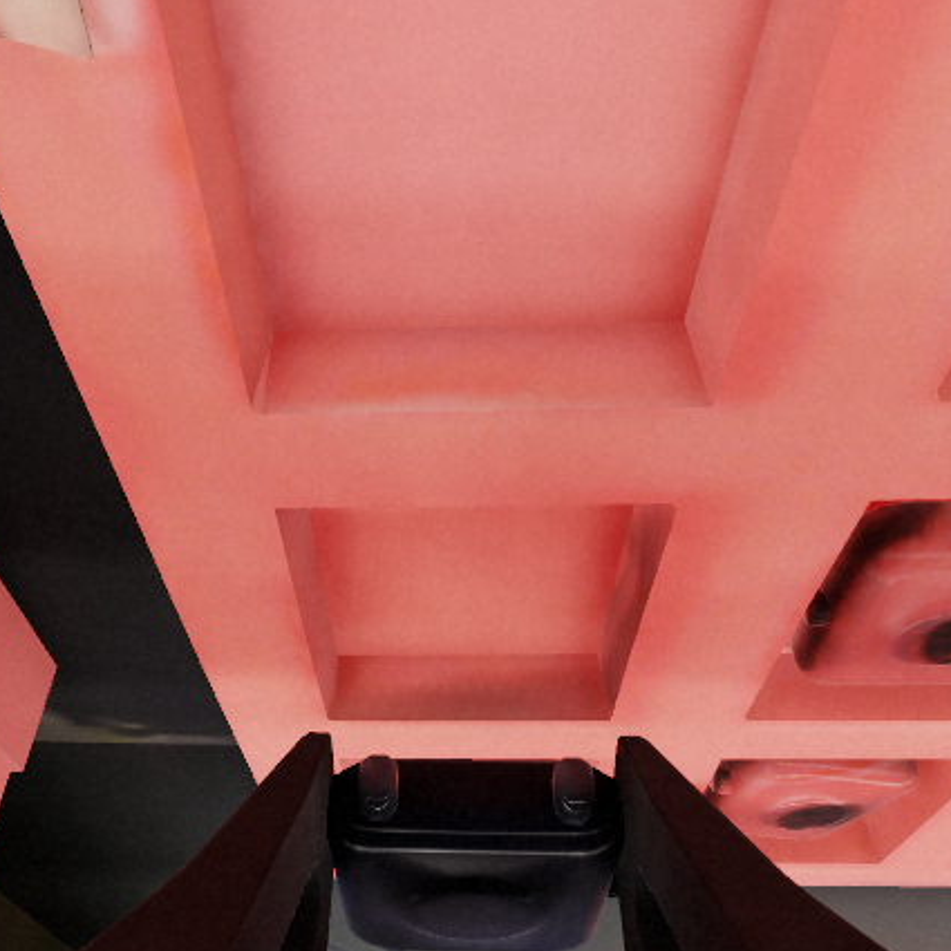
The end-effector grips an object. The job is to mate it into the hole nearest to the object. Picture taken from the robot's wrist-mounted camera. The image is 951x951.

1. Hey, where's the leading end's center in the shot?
(471, 832)

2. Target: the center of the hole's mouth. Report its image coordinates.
(469, 631)

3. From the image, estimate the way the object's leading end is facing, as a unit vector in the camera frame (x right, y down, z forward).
[0.04, -0.72, 0.70]

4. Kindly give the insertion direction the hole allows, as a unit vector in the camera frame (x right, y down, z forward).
[0.02, -0.78, 0.63]

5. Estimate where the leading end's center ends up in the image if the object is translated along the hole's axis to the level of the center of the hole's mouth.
(466, 644)

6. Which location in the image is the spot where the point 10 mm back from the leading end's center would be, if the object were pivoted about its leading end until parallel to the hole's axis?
(473, 915)

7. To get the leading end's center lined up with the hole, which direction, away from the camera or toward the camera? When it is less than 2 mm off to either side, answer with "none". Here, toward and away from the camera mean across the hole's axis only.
toward

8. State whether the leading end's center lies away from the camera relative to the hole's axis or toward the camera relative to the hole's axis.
away

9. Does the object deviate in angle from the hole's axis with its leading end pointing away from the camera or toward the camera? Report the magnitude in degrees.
away, 6 deg

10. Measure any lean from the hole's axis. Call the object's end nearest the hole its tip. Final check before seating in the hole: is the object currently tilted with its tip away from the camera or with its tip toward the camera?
It is tilted with its tip 6° away from the camera.

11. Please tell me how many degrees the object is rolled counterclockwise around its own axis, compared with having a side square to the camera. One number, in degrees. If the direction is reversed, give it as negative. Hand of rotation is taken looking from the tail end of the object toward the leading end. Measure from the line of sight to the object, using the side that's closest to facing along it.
-1
